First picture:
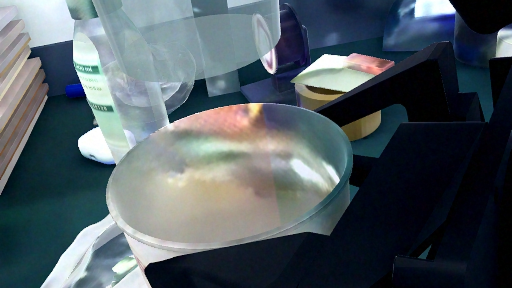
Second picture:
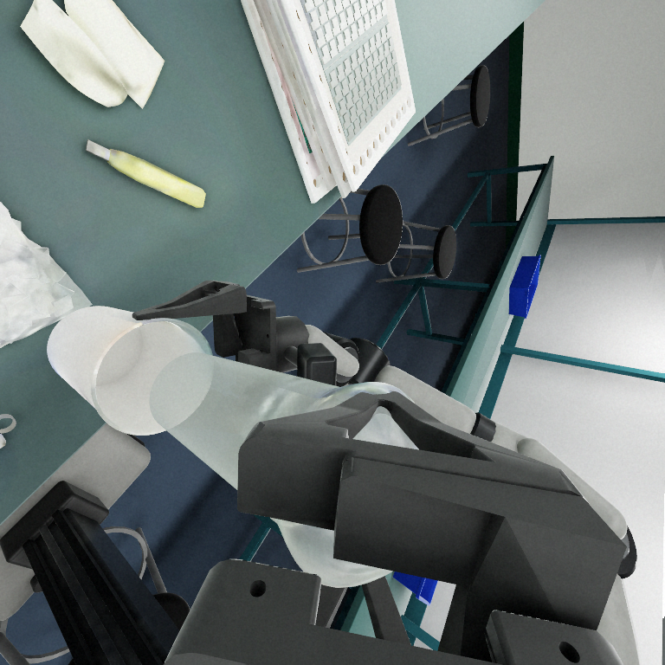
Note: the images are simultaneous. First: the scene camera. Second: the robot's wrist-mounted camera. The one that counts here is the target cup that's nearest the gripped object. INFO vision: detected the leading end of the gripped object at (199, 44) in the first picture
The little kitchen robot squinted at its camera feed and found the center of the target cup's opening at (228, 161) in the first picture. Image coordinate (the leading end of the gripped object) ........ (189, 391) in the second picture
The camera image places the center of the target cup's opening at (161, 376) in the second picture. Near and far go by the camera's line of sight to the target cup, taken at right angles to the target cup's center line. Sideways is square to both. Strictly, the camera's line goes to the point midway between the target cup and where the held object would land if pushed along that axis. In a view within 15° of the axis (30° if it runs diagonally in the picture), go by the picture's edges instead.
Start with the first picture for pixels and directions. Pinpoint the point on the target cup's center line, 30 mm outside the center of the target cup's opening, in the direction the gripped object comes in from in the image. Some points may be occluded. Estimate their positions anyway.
(210, 85)
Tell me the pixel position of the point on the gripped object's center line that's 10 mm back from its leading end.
(192, 13)
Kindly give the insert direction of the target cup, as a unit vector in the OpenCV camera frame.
[0.16, 0.84, 0.52]
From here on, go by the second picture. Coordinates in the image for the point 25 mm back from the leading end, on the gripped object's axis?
(213, 402)
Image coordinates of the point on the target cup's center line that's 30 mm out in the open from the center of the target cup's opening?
(183, 387)
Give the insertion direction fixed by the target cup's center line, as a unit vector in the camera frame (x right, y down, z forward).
[-0.79, -0.17, 0.58]
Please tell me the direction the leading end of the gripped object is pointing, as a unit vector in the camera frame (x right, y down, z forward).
[-0.81, -0.18, 0.56]
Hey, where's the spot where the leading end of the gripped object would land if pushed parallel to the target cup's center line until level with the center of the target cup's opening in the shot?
(157, 374)
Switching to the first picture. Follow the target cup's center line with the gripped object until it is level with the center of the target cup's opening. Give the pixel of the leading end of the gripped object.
(225, 156)
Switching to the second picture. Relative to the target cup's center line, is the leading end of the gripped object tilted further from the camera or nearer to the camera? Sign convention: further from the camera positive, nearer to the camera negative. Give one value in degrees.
-2
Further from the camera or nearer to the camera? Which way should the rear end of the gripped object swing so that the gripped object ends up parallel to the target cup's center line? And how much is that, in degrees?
2° nearer
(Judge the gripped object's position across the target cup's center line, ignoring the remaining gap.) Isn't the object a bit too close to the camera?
Yes
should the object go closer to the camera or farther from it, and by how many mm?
farther from the camera, 3.5 mm
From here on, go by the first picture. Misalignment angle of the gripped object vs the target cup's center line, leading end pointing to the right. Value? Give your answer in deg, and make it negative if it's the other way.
-1
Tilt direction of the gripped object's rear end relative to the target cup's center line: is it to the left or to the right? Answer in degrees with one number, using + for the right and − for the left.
1
